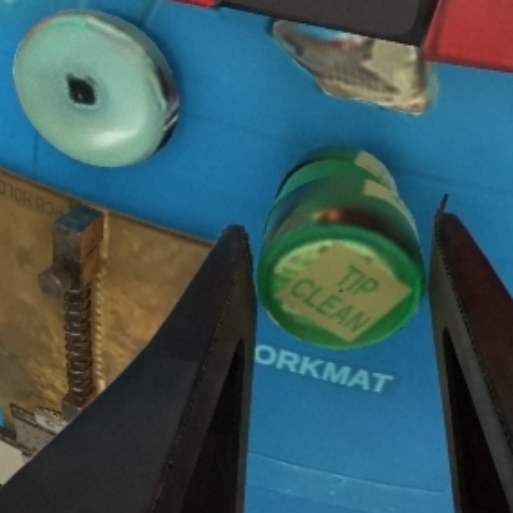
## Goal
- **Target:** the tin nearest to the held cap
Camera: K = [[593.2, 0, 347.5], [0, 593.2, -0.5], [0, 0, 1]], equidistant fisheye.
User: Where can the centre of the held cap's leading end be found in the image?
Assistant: (341, 243)

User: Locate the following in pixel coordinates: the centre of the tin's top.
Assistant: (326, 241)

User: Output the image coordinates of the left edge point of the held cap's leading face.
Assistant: (267, 226)

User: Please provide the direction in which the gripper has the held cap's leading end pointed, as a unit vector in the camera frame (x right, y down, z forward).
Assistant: [0.00, -0.10, 1.00]

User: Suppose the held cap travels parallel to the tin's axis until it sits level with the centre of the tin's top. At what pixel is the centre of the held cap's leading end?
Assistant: (344, 232)

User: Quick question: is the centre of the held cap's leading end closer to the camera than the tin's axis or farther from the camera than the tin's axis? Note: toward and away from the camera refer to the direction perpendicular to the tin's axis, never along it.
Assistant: Closer

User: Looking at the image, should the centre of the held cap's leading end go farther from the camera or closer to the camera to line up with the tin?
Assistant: Farther

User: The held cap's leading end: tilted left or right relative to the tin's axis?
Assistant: Left

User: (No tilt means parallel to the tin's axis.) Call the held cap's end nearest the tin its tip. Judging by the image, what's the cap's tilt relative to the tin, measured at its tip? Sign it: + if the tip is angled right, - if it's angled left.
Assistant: -6.7°
